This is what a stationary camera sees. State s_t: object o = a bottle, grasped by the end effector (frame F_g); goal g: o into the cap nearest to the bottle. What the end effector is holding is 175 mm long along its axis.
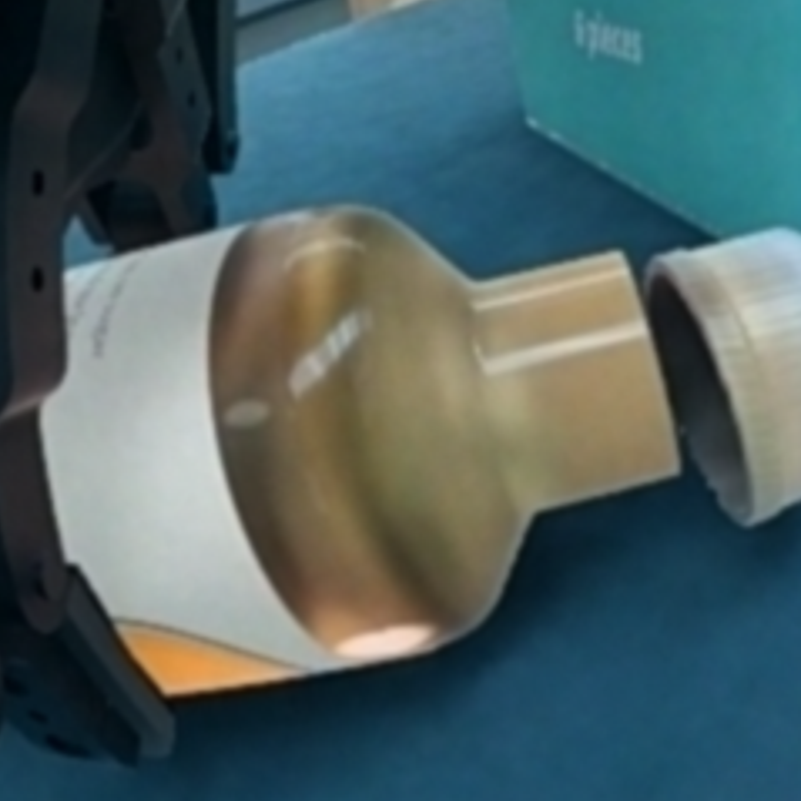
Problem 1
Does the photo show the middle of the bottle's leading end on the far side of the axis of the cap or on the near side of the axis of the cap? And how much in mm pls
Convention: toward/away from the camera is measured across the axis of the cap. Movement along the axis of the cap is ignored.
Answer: Hard to tell from this view: probably between 1 mm to the near side and 9 mm to the far side. A closer look or another angle would help.
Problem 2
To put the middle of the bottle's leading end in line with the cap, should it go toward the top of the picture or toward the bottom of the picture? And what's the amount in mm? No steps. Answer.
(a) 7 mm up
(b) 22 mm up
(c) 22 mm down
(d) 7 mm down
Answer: d
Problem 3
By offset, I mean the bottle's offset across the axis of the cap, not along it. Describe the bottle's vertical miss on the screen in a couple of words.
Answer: Too far up
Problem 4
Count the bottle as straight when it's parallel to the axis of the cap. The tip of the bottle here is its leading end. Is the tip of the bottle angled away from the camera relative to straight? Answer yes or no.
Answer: no
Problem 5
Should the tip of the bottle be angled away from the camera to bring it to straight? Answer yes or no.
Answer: yes
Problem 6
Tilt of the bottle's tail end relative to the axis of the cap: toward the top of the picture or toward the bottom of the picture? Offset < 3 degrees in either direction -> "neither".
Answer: up
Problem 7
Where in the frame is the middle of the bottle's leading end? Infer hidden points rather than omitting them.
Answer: (646, 362)
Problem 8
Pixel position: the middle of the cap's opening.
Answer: (693, 394)
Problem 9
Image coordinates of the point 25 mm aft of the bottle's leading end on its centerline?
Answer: (484, 402)
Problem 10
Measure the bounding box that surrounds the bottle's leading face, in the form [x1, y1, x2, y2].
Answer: [618, 250, 679, 473]
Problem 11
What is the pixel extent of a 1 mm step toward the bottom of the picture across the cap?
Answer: 6.9
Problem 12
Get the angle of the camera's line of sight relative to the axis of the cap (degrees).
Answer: 77.9
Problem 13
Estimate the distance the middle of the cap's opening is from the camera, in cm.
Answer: 11.2 cm
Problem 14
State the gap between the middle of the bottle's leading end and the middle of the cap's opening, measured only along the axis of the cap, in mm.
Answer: 5
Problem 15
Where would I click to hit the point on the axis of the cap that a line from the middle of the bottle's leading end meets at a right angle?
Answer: (664, 404)
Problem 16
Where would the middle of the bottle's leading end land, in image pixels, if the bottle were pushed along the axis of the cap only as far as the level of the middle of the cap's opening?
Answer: (675, 353)
